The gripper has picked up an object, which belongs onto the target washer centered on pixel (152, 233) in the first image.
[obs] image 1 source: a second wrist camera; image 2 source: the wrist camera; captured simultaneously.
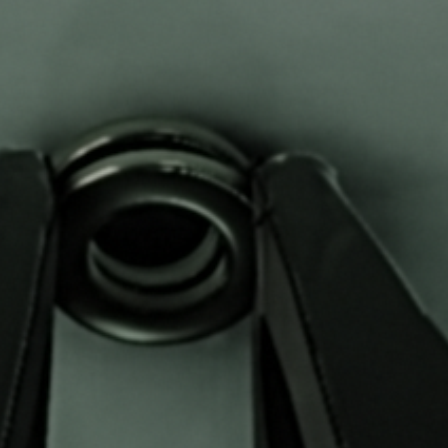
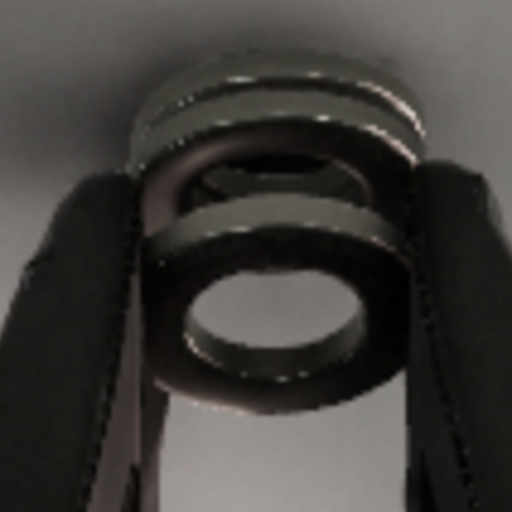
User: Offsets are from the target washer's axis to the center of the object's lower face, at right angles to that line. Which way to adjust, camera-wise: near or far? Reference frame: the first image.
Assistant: Far.
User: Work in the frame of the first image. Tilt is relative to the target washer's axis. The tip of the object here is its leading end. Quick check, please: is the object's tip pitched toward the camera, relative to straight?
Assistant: Yes
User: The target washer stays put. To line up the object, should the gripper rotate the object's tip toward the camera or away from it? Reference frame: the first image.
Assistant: Rotate the tip 7° away from the camera.
